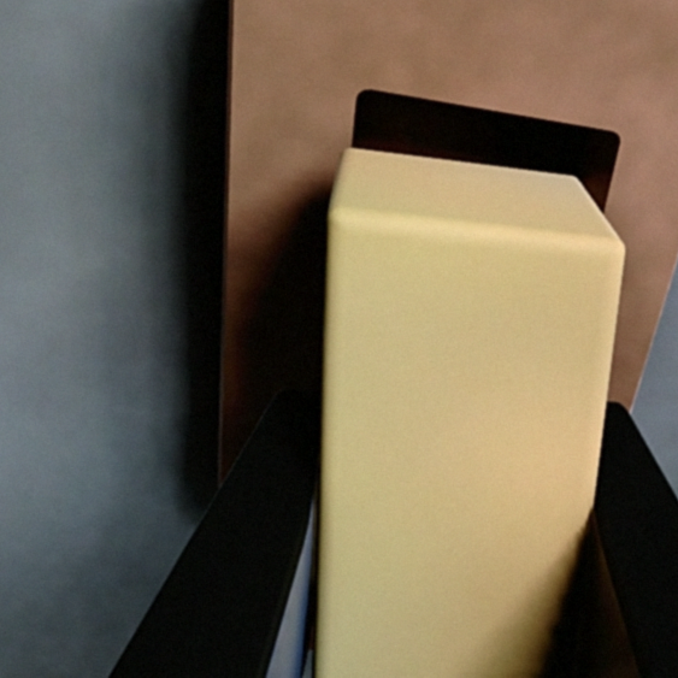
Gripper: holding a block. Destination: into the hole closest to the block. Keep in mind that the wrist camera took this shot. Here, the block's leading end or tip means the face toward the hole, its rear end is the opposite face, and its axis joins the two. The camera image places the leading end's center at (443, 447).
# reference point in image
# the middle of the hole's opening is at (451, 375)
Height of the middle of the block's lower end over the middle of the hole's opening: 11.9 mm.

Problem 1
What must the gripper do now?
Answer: Swing the block's rear end 13.0° to the far side, pivoting on its leading end. Turn it 3.2° clockwise, as seen from its rear end. Move the block 1.5 mm right. Then guide it straight in.
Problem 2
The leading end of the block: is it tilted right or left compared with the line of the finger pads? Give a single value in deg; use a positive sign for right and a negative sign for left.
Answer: -1.1
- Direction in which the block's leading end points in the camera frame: [-0.10, -0.37, 0.92]
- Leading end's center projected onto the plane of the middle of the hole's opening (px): (437, 375)
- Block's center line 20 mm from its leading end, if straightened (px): (455, 602)
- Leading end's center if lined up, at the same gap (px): (458, 447)
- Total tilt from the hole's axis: 13.0°
